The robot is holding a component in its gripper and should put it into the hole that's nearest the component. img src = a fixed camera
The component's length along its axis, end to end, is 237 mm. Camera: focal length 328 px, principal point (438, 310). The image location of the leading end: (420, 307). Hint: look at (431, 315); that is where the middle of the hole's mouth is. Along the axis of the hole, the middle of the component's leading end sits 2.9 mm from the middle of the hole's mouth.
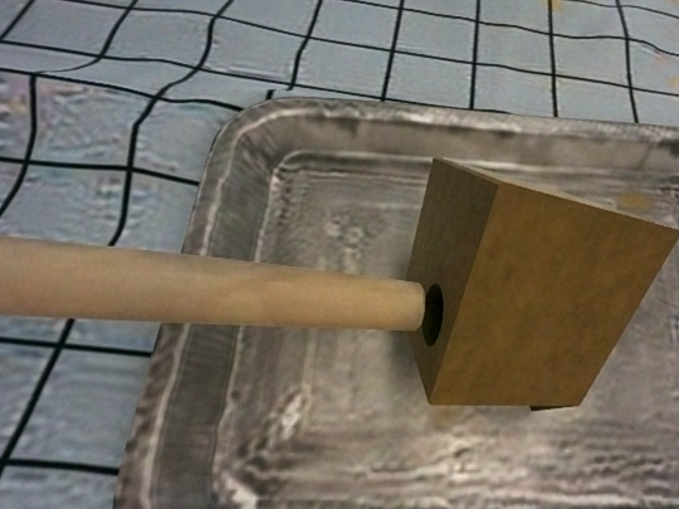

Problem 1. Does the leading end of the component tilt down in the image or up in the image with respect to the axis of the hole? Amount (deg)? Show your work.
Leading end at (420, 307)
50 mm back along its center line: (179, 286)
If it were straight, that would be at (171, 279)
The difference has a component of 6.3 px down in the image
At about 5.08 px/mm, that's 6.3 / 5.08 = 1.2 mm
Its back end leans asin(1.2 / 50) = 1° that way, so its leading end points up in the image
So: 1° up
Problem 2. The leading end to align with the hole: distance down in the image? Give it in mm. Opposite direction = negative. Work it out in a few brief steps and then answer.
Leading end at (420, 307), hole at (431, 315)
Gap along the axis ≈ 2.9 mm
Pushed straight in, it lands at (431, 308)
Its miss has a component of 6.4 px up in the image
Scale that way ≈ 4.07 px/mm
Offset = 6.4 / 4.07 = 1.6 mm
So: 1.6
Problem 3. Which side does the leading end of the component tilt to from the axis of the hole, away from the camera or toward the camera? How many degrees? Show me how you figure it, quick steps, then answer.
If it were straight, the component would be seen about 73° from end-on
It's seen about 78° from end-on
Its back end leans 78 - 73 = 5° away from the camera, so its leading end points toward the camera
So: 5° toward
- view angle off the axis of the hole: 71°
